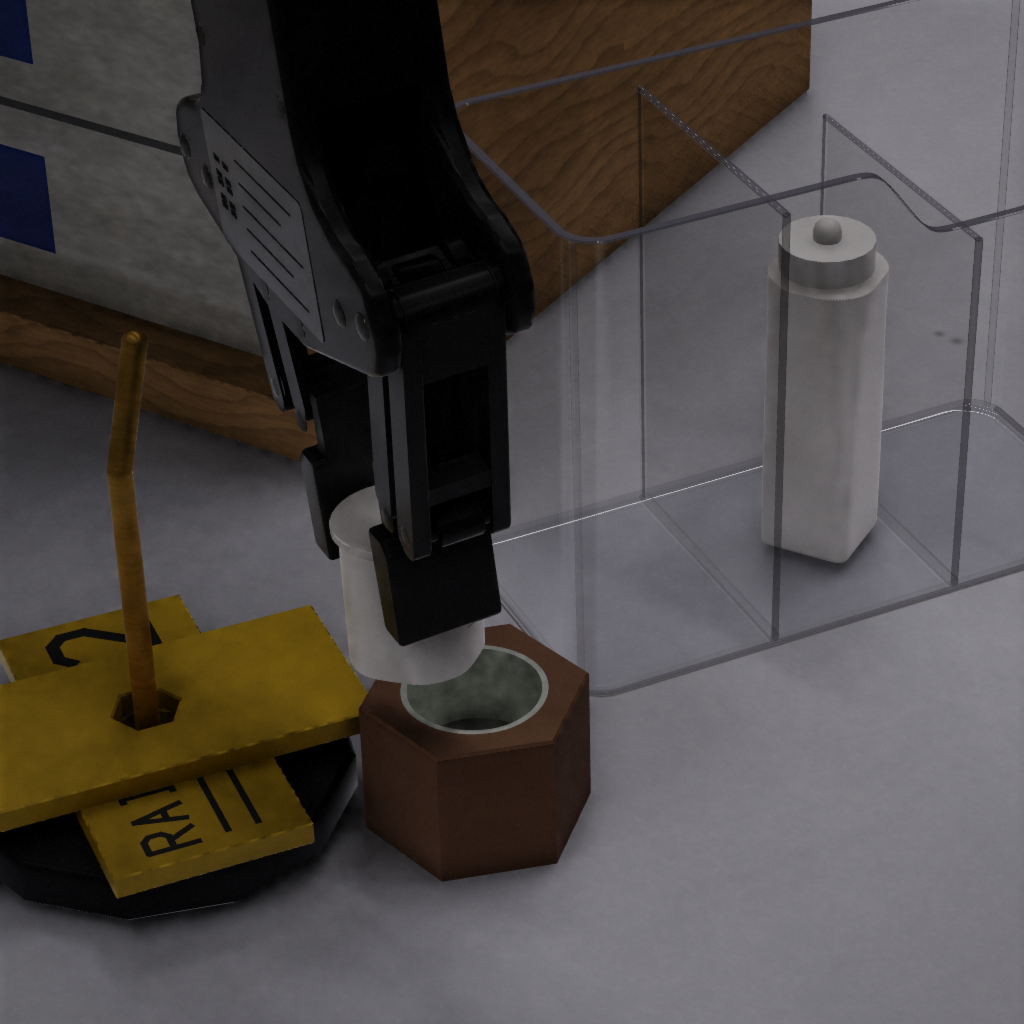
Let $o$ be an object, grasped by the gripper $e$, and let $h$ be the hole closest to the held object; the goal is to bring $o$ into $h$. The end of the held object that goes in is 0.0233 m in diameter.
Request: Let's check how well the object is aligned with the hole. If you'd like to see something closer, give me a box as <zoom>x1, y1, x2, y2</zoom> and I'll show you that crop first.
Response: <zoom>210, 490, 590, 870</zoom>
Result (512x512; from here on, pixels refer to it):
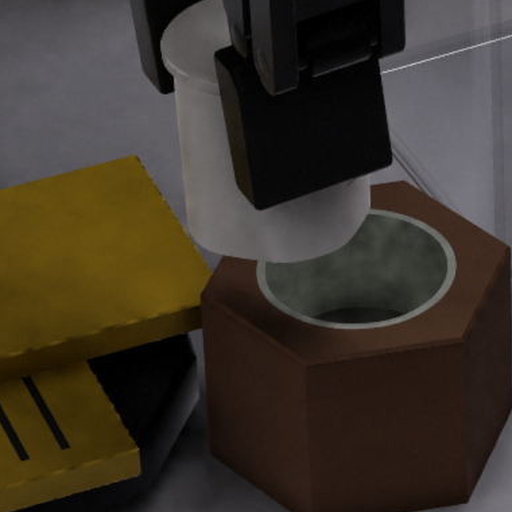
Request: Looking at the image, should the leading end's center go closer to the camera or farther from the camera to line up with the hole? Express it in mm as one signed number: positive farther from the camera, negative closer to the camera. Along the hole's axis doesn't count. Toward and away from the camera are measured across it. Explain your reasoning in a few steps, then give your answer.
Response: Leading end at (279, 214), hole at (356, 267)
Gap along the axis ≈ 17.3 mm
Pushed straight in, it lands at (285, 322)
Its miss has a component of 51.8 px closer to the camera
Scale that way ≈ 4.67 px/mm
Offset = 51.8 / 4.67 = 11.1 mm
Answer: 11.1
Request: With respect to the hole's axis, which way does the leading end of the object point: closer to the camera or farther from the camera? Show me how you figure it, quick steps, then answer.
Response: Leading end at (279, 214)
10 mm back along its center line: (274, 146)
If it were straight, that would be at (276, 149)
The difference has a component of 3.8 px farther from the camera
At about 4.61 px/mm, that's 3.8 / 4.61 = 0.8 mm
Its top leans asin(0.8 / 10) = 5° that way, so its leading end points closer to the camera
Answer: closer
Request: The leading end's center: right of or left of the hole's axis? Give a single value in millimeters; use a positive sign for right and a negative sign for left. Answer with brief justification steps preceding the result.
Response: Leading end at (279, 214), hole at (356, 267)
Gap along the axis ≈ 17.3 mm
Pushed straight in, it lands at (285, 322)
Its miss has a component of 73.4 px left
Scale that way ≈ 7.7 px/mm
Offset = 73.4 / 7.7 = 9.5 mm
Answer: -9.5
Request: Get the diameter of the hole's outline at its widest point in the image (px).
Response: 182 px
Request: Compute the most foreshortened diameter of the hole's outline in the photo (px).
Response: 109 px
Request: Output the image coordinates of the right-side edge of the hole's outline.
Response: (448, 263)
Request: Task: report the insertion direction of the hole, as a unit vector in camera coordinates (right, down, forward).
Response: [0.02, 0.83, 0.56]
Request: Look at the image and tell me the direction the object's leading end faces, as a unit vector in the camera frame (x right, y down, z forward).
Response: [0.06, 0.87, 0.49]
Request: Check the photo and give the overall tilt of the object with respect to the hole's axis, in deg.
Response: 5°
